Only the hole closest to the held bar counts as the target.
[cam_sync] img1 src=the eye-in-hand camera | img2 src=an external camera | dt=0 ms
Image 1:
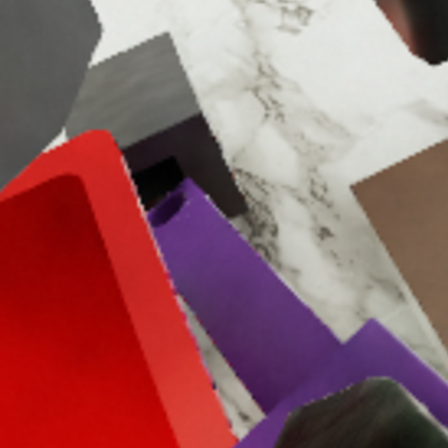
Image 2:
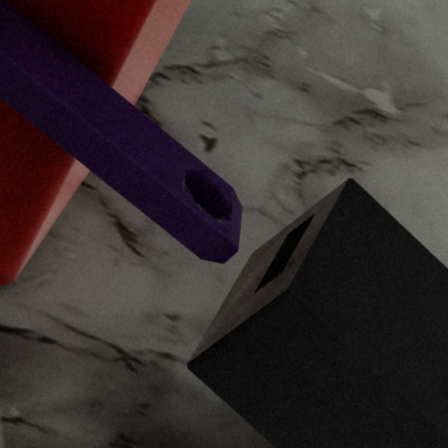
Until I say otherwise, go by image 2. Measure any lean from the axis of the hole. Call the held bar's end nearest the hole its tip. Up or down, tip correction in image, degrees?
Down 3°

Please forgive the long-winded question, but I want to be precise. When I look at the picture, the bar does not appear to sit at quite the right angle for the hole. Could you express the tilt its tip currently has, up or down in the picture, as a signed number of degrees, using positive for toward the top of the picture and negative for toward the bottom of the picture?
+3°

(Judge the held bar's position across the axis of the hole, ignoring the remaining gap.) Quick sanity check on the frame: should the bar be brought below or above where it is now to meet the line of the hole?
Above

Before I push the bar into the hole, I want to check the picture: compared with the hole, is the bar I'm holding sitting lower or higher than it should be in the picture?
lower

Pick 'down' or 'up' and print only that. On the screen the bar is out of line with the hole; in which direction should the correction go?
up

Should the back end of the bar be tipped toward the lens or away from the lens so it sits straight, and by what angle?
Away from the lens, 9°

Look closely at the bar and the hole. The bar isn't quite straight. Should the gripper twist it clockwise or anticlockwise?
clockwise
